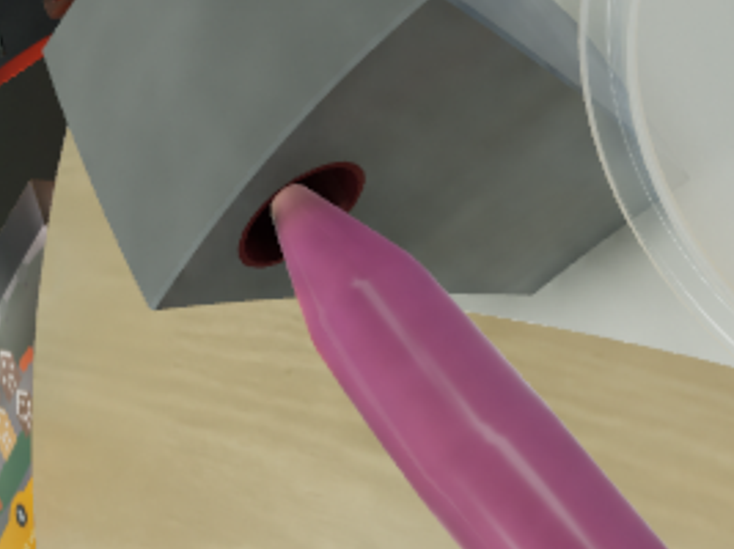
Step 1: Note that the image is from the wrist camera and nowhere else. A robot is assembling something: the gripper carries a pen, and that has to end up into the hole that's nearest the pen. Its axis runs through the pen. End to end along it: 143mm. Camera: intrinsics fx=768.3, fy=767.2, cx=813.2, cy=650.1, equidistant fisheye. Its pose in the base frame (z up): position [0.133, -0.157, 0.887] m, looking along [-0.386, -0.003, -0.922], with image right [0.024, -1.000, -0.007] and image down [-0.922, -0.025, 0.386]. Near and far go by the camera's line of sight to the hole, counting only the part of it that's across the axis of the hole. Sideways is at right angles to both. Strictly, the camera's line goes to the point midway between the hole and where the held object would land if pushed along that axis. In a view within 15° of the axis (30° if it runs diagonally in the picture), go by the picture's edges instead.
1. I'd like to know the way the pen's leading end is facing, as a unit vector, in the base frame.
[0.76, 0.64, -0.07]

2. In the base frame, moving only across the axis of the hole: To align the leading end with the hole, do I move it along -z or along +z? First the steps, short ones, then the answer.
Move right ≈ 0.4 mm, along [0.49, -0.75, -0.45]
Move to the far side ≈ 9.4 mm, along [-0.25, 0.38, -0.89]
z: 0.4 × -0.45 + 9.4 × -0.89 = -8.5 mm
=> -z

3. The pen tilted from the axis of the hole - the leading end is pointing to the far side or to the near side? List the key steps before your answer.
If it were straight, the pen would be seen about 59° from end-on
It's seen about 52° from end-on
Its tail end leans 59 - 52 = 7° to the near side, so its leading end points to the far side
=> Far side

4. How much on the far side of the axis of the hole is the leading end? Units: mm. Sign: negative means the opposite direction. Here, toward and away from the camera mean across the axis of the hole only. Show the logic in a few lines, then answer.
Leading end at [284, 195], hole at [301, 216]
Gap along the axis ≈ 2.7 mm
Pushed straight in, it lands at [271, 173]
Its miss has a component of 52.7 px to the near side
Scale that way ≈ 5.6 px/mm
Offset = 52.7 / 5.6 = 9.4 mm
=> -9.4

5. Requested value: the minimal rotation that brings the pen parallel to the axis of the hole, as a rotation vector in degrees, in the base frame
[2, -3, -7]

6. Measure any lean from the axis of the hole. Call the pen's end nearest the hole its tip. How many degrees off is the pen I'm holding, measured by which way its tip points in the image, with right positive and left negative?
-4°

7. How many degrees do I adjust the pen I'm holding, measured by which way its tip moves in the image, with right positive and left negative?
4°

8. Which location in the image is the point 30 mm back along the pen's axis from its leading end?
[500, 474]

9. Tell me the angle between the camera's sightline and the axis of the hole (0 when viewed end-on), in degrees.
61 degrees

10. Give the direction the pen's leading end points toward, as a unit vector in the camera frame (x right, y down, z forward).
[-0.62, -0.75, -0.24]
